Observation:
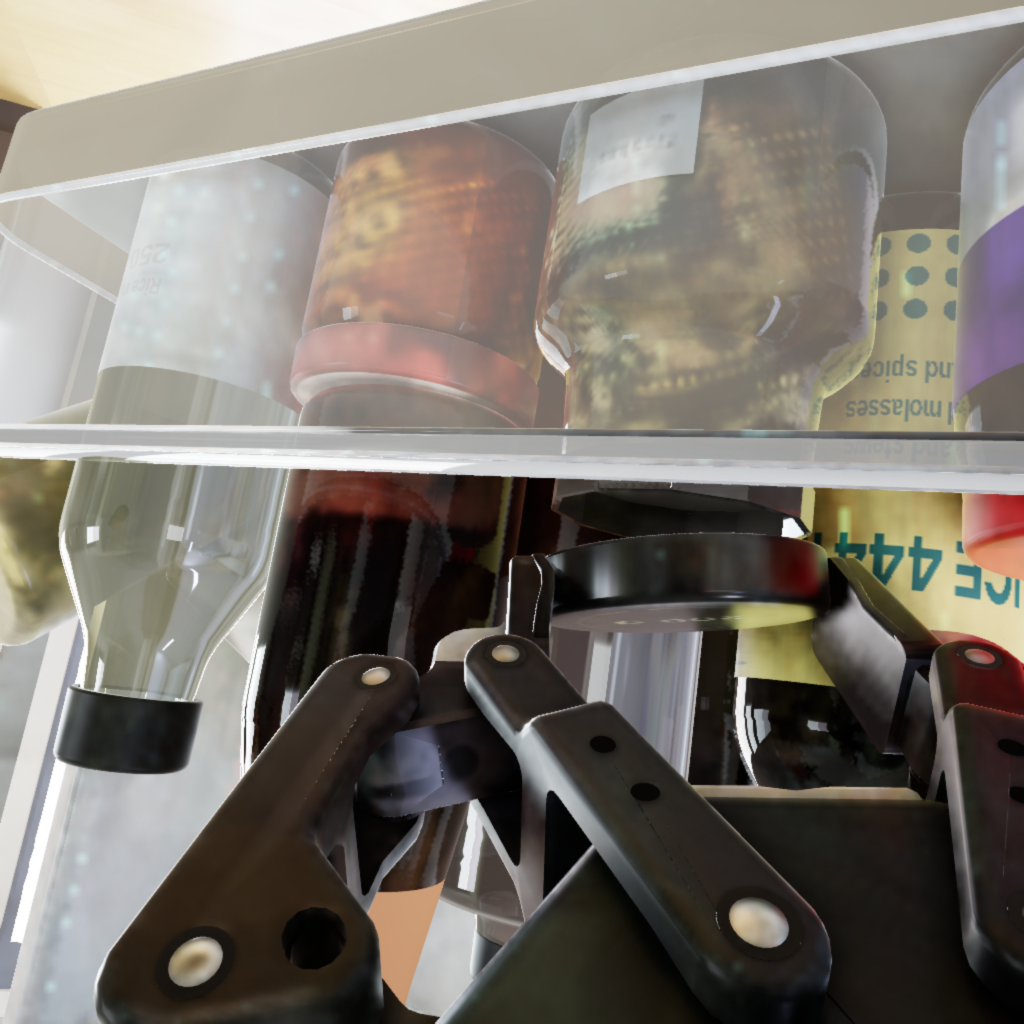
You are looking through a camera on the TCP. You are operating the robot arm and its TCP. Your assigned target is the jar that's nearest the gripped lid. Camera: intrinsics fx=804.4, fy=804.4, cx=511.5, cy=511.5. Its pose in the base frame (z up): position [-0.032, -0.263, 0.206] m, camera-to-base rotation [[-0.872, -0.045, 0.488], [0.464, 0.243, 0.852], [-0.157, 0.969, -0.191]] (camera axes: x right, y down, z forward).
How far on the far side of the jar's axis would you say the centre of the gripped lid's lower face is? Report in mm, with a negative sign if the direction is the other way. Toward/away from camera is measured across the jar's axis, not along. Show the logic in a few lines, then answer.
Leading end at (675, 562), jar at (675, 522)
Gap along the axis ≈ 7.4 mm
Pushed straight on, it lands at (680, 527)
Its miss has a component of 4.2 px away from the camera
Scale that way ≈ 0.98 px/mm
Offset = 4.2 / 0.98 = 4.3 mm
=> 4.3
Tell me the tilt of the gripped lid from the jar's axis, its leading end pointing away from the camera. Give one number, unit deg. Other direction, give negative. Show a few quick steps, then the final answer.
Leading end at (675, 562)
10 mm back along its center line: (678, 610)
If it were straight, that would be at (670, 609)
The difference has a component of 0.1 px toward the camera
At about 0.5 px/mm, that's 0.1 / 0.5 = 0.2 mm
Its rear end leans asin(0.2 / 10) = 1° that way, so its leading end points away from the camera
=> 1
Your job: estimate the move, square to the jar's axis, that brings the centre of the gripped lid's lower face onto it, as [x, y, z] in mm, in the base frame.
[-0.4, -4.4, 0.0]
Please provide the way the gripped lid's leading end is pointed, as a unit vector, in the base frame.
[0.17, -0.04, -0.98]
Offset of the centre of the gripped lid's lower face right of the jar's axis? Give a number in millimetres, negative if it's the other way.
1.0
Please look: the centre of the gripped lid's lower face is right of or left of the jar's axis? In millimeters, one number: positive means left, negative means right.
-1.0
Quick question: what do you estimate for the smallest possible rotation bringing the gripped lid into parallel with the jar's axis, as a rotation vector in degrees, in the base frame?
[2, 10, 0]
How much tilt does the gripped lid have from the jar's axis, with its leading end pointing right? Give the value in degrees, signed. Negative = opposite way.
-10
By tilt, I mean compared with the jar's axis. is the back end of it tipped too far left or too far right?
right
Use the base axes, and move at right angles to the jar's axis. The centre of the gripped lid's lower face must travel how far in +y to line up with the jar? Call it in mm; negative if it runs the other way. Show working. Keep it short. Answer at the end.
Move right ≈ -1.0 mm, along [-0.95, 0.31, 0.00]
Move away from the camera ≈ -4.3 mm, along [0.31, 0.95, 0.00]
y: -1.0 × 0.31 + -4.3 × 0.95 = -4.4 mm
=> -4.4
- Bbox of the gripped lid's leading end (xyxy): [535, 531, 826, 584]
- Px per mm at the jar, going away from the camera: 1.0
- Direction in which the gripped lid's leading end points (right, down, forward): [-0.01, -0.97, 0.24]
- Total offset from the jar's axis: 4.4 mm
